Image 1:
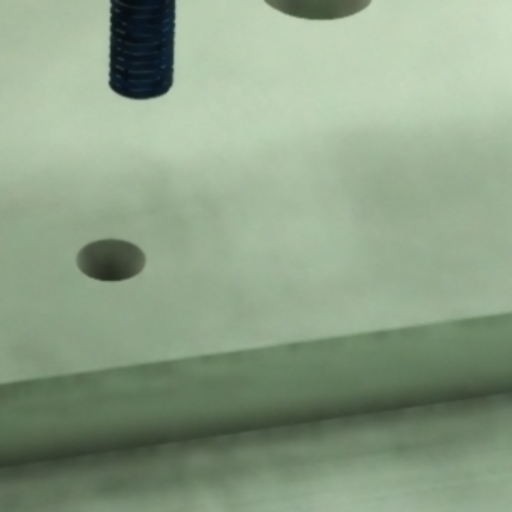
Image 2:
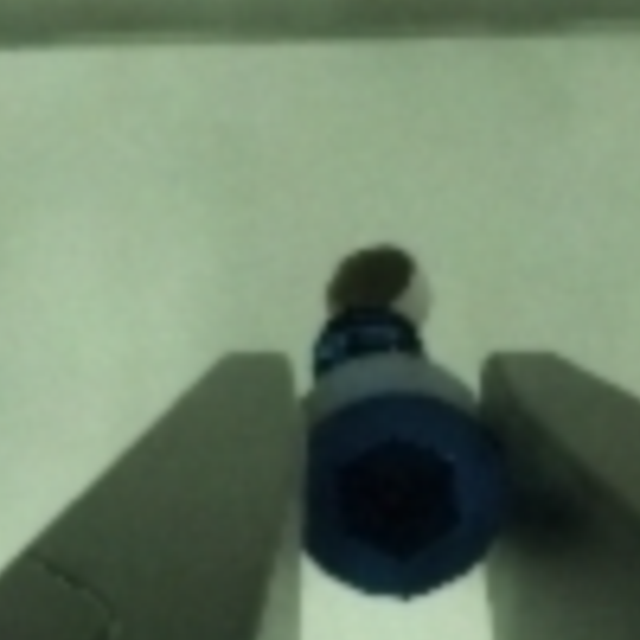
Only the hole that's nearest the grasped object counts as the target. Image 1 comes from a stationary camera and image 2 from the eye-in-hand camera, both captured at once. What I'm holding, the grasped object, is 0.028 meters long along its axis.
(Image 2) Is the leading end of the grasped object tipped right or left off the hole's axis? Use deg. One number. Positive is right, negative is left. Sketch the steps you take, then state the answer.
Leading end at (367, 356)
20 mm back along its center line: (387, 451)
If it were straight, that would be at (395, 440)
The difference has a component of 7.3 px left
At about 16.87 px/mm, that's 7.3 / 16.87 = 0.4 mm
Its tail end leans asin(0.4 / 20) = 1° that way, so its leading end points right
Answer: 1
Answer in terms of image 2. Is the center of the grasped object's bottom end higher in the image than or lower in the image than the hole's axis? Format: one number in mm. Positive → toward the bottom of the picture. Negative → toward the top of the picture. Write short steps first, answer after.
Leading end at (367, 356), hole at (379, 297)
Gap along the axis ≈ 27.9 mm
Pushed straight in, it lands at (340, 273)
Its miss has a component of 24.7 px toward the top of the picture
Scale that way ≈ 11.58 px/mm
Offset = 24.7 / 11.58 = 2.1 mm
Answer: -2.1
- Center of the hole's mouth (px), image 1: (110, 259)
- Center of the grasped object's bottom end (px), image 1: (140, 85)
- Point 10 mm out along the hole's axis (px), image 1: (111, 196)
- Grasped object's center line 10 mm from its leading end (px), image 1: (142, 13)
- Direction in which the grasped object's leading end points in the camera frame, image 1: [-0.07, 0.78, 0.62]
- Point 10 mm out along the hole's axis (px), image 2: (390, 325)
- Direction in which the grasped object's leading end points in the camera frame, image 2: [0.02, -0.26, 0.96]
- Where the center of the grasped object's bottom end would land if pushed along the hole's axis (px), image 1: (139, 266)
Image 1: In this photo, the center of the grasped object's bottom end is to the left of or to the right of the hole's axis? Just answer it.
Right
